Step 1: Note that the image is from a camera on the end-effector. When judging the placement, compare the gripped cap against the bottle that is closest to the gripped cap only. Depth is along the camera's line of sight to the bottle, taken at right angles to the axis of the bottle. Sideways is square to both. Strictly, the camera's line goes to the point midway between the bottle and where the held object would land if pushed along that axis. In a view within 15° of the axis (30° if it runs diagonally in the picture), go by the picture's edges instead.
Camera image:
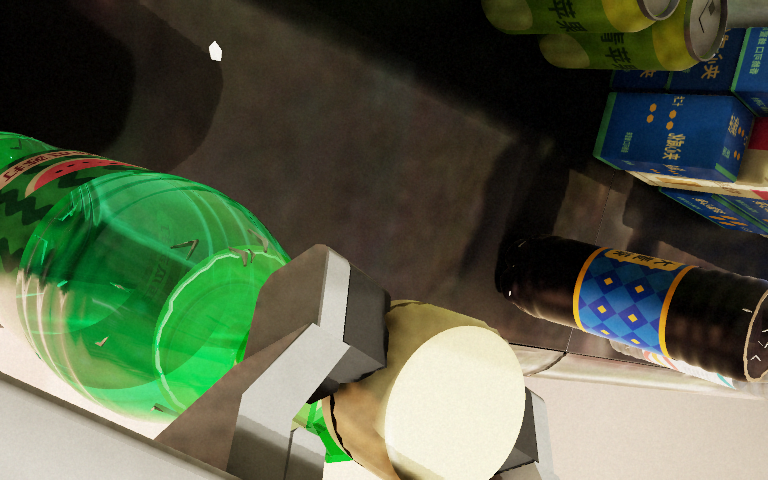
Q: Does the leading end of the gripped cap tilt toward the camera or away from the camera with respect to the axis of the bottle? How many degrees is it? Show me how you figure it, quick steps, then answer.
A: Leading end at (396, 383)
10 mm back along its center line: (428, 397)
If it were straight, that would be at (437, 402)
The difference has a component of 8.2 px toward the camera
At about 3.62 px/mm, that's 8.2 / 3.62 = 2.3 mm
Its rear end leans asin(2.3 / 10) = 13° that way, so its leading end points away from the camera
So: away, 13 degrees
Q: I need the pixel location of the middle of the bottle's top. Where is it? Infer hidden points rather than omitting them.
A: (361, 399)
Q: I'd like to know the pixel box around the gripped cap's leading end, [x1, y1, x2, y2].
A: [320, 299, 463, 466]
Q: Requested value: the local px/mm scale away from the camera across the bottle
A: 3.7
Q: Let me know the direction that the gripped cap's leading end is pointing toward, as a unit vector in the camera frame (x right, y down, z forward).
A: [-0.53, -0.08, 0.85]
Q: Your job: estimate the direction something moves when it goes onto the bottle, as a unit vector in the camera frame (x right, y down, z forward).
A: [-0.68, -0.18, 0.71]
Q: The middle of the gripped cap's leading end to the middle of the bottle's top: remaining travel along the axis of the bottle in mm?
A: 6.1 mm
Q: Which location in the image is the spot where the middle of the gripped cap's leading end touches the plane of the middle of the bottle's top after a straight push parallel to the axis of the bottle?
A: (374, 372)
